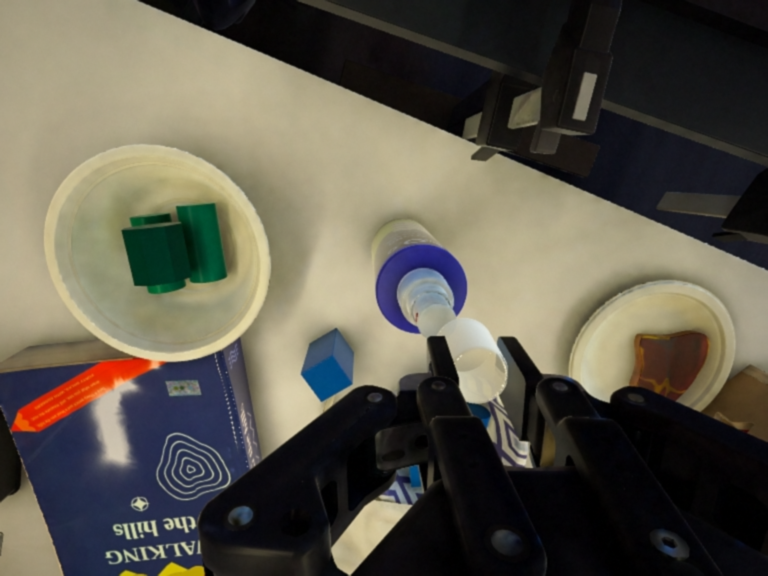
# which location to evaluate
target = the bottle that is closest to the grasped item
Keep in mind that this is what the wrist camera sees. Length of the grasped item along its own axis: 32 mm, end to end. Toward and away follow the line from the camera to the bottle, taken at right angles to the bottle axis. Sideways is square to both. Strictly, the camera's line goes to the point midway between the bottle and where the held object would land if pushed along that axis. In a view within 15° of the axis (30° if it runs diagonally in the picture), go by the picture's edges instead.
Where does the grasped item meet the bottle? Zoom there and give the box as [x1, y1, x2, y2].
[350, 290, 510, 450]
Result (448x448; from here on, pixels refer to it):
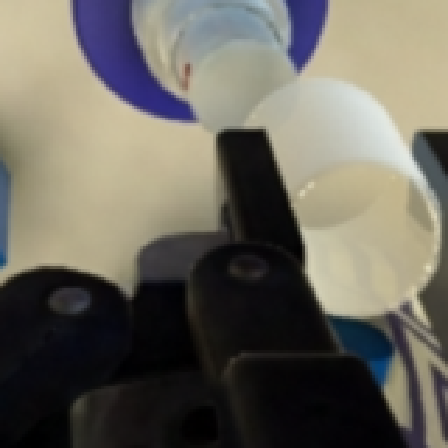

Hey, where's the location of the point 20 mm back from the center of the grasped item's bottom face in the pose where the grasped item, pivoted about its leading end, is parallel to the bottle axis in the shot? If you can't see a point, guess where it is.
(349, 215)

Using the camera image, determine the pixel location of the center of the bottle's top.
(244, 92)

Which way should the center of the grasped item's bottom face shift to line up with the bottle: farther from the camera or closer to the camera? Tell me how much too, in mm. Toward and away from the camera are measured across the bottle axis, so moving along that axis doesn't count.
11 mm closer

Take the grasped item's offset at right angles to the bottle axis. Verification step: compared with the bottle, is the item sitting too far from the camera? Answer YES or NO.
YES

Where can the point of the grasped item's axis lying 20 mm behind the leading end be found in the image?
(342, 206)

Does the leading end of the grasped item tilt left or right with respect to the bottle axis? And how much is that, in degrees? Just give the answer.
1 degree right

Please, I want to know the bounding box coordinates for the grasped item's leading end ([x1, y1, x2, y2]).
[236, 78, 398, 233]

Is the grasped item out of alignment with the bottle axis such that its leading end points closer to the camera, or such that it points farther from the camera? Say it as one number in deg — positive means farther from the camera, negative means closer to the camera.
5

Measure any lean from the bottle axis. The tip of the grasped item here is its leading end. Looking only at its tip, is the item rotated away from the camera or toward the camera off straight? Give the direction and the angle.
Away from the camera, 5°

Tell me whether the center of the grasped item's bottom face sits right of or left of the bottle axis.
Right

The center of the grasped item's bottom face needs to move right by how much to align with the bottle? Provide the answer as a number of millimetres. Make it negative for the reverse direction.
-5

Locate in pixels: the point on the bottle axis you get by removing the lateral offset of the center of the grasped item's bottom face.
(254, 112)

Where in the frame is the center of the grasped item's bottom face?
(317, 156)

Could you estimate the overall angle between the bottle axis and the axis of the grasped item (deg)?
5
